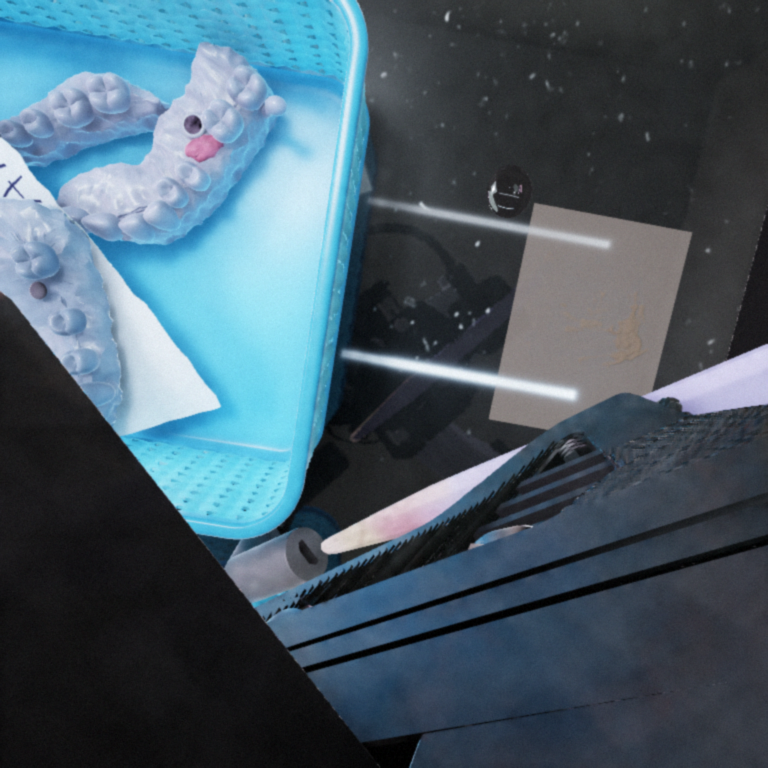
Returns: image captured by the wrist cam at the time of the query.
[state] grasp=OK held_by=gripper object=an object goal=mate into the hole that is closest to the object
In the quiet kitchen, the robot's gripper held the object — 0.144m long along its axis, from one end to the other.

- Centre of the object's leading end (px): (323, 549)
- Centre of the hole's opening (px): (307, 553)
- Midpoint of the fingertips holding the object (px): (613, 439)
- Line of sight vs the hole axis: 41 degrees
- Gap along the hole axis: 9.4 mm
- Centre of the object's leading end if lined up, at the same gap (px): (330, 544)
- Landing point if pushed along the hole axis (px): (300, 558)
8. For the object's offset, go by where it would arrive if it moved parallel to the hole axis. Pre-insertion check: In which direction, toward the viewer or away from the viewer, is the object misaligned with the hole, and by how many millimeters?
Toward the viewer, 2.9 mm
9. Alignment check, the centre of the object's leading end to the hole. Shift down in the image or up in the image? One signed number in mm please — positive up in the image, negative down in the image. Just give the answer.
0.6
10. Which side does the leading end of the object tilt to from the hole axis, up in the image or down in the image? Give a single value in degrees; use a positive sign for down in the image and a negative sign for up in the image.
-1
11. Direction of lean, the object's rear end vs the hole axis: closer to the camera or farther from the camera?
Closer
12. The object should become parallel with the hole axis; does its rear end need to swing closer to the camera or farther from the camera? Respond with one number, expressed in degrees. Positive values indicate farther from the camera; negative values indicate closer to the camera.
2
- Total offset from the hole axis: 3.0 mm
